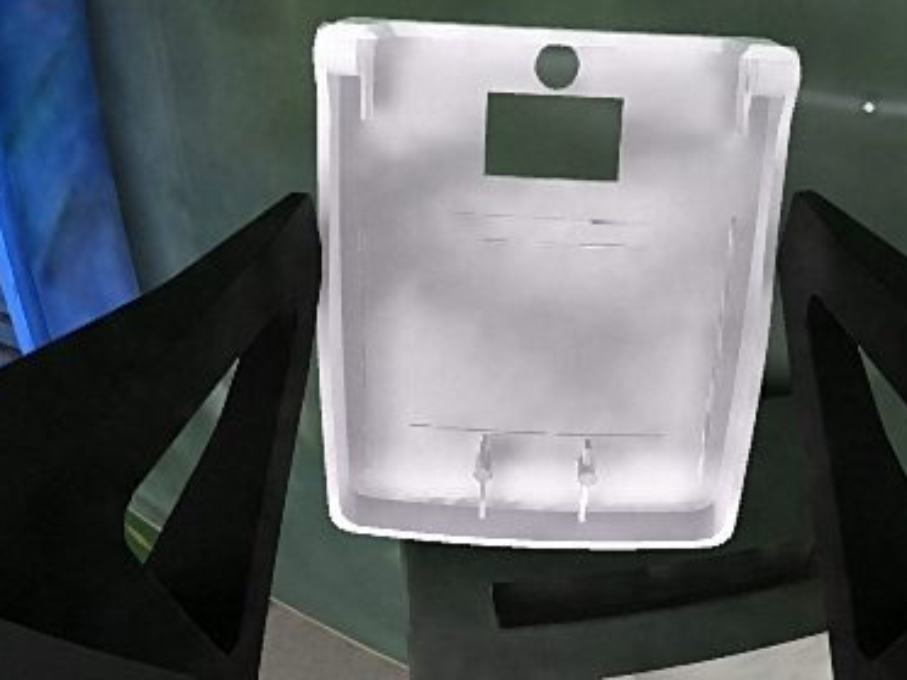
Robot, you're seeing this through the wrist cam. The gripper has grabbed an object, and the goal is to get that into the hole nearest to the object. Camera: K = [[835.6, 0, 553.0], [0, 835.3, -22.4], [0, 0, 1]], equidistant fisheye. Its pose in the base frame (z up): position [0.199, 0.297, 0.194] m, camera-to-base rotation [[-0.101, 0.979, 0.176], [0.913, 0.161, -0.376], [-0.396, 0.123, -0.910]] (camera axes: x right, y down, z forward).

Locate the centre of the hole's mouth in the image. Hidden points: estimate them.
(672, 585)
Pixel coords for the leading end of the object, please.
(531, 531)
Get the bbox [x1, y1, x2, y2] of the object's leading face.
[335, 498, 725, 547]
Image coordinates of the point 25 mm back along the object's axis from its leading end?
(538, 417)
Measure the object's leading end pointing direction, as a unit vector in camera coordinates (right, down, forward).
[-0.05, 1.00, 0.06]
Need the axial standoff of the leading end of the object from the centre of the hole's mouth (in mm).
24.3
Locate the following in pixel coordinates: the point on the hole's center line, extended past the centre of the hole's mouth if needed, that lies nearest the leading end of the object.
(690, 504)
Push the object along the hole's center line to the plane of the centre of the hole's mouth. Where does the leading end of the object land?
(526, 611)
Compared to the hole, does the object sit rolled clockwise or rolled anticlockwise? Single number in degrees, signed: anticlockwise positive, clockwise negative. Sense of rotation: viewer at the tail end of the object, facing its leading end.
-10.2
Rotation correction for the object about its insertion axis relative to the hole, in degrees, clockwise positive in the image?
-10.2
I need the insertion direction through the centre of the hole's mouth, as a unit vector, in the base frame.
[1.00, 0.05, 0.00]
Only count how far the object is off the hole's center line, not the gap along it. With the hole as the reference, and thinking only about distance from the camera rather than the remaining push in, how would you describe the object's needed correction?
Further from the camera
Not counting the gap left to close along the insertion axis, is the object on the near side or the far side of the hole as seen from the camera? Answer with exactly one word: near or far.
near
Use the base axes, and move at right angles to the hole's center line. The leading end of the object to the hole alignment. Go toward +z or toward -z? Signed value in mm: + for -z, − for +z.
+18.0
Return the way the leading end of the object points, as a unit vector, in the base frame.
[0.99, 0.09, 0.09]
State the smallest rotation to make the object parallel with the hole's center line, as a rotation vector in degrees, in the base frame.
[0, 5, -3]
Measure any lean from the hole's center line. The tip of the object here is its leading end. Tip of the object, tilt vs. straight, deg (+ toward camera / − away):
5.8°
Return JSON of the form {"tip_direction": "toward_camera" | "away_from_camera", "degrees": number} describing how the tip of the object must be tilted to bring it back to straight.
{"tip_direction": "away_from_camera", "degrees": 5.8}
